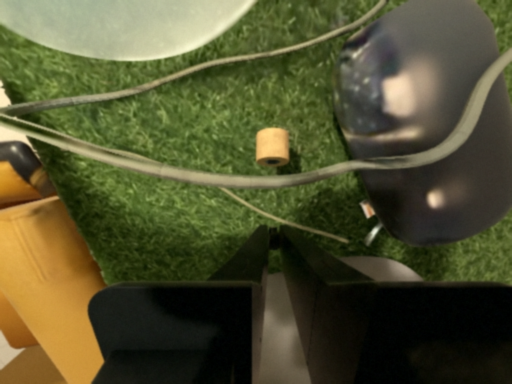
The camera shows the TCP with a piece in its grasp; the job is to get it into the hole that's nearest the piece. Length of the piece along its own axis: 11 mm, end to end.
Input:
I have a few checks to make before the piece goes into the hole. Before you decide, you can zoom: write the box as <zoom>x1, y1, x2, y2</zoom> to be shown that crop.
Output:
<zoom>160, 110, 330, 280</zoom>
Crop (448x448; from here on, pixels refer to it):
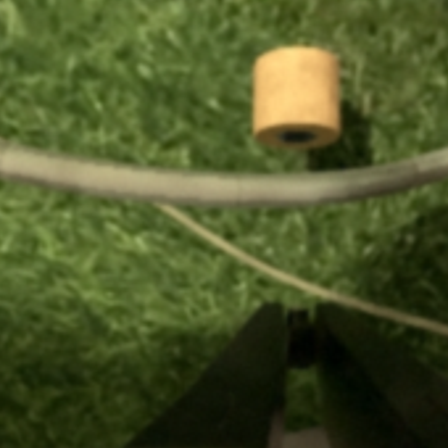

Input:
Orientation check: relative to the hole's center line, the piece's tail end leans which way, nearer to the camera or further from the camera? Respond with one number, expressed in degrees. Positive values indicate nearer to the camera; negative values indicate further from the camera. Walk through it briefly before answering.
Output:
If it were straight, the piece would be seen about 91° from end-on
It's seen about 106° from end-on
Its tail end leans 106 - 91 = 15° further from the camera, so its leading end points nearer to the camera
So: -15

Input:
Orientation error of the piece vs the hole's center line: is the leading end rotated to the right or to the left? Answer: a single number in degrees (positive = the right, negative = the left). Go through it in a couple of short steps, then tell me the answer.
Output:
Leading end at (298, 307)
10 mm back along its center line: (297, 355)
If it were straight, that would be at (298, 358)
The difference has a component of 0.8 px to the left
At about 4.96 px/mm, that's 0.8 / 4.96 = 0.2 mm
Its tail end leans asin(0.2 / 10) = 1° that way, so its leading end points to the right
So: +1

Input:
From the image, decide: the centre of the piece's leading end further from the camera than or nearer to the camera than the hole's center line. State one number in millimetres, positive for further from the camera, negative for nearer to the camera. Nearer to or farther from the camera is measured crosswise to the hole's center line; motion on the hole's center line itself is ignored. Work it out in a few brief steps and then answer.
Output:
Leading end at (298, 307), hole at (296, 136)
Gap along the axis ≈ 37.2 mm
Pushed straight in, it lands at (298, 131)
Its miss has a component of 5.9 px nearer to the camera
Scale that way ≈ 1.41 px/mm
Offset = 5.9 / 1.41 = 4.2 mm
So: -4.2
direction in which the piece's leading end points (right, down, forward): [0.01, -0.99, -0.12]
